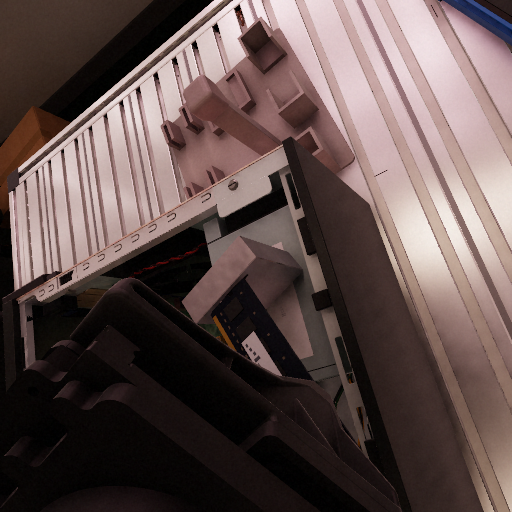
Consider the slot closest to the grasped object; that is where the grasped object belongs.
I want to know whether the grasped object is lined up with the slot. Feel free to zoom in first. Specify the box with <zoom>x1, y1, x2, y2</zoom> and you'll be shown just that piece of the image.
<zoom>180, 240, 330, 390</zoom>
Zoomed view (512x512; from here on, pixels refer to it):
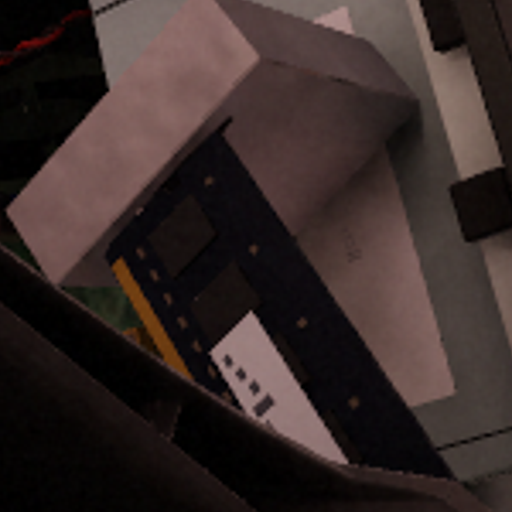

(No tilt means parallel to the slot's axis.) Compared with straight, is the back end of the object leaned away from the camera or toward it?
Toward the camera

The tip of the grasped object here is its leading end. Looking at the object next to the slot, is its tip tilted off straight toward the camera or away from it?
Its tip is tilted off away from the camera.

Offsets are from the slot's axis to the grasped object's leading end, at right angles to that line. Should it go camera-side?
No.

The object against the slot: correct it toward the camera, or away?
away

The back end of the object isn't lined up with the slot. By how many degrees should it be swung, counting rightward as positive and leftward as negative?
+3°
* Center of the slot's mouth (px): (172, 182)
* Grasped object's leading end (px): (160, 192)
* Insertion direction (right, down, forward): [-0.55, -0.69, 0.48]
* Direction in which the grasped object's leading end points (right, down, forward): [-0.50, -0.68, 0.53]
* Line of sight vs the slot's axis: 64°
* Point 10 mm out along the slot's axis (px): (204, 226)
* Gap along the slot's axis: 1.4 mm
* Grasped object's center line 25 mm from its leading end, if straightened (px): (242, 309)
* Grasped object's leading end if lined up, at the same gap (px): (177, 188)
